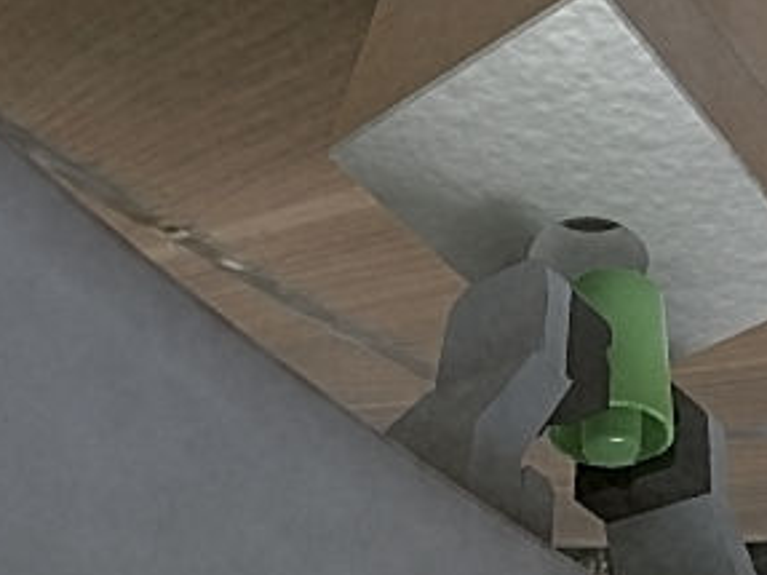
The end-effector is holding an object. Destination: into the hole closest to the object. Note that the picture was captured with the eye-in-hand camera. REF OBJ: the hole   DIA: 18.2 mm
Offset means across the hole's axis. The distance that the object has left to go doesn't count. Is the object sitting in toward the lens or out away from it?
out
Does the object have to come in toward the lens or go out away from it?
in
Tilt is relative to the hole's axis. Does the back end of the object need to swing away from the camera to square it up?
No
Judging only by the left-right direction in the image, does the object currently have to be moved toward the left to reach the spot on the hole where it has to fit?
Yes
